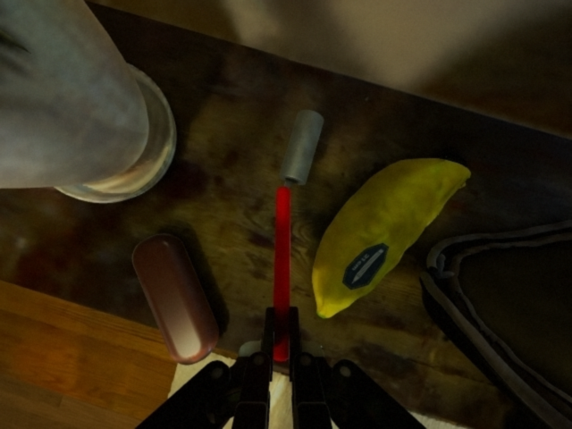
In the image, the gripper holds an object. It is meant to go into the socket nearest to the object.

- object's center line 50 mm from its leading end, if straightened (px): (267, 243)
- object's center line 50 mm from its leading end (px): (282, 245)
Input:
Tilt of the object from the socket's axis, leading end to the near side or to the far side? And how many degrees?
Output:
far side, 18 deg
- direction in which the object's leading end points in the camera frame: [0.01, -0.94, 0.33]
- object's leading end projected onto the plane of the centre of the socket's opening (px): (286, 177)
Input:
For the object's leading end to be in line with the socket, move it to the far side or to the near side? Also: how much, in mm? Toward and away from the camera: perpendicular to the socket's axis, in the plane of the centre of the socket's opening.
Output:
Can't tell exactly from this view: somewhere between 10.0 mm to the near side and 7.0 mm to the far side. A closer look or another angle would help.
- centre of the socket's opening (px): (292, 180)
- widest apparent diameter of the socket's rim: 15 px
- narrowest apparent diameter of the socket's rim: 3 px
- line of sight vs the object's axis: 63 deg
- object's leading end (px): (283, 188)
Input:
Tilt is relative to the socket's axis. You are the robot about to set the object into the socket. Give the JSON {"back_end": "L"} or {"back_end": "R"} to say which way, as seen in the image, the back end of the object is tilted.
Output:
{"back_end": "R"}
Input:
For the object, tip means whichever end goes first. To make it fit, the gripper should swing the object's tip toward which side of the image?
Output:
Right
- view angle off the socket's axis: 78 deg
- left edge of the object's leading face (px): (277, 188)
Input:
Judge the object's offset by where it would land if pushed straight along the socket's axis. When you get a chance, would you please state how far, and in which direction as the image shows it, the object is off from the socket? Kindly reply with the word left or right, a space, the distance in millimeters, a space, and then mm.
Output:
left 5.2 mm
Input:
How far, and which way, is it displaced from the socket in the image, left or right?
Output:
5.2 mm left
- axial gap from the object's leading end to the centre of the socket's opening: 10.0 mm
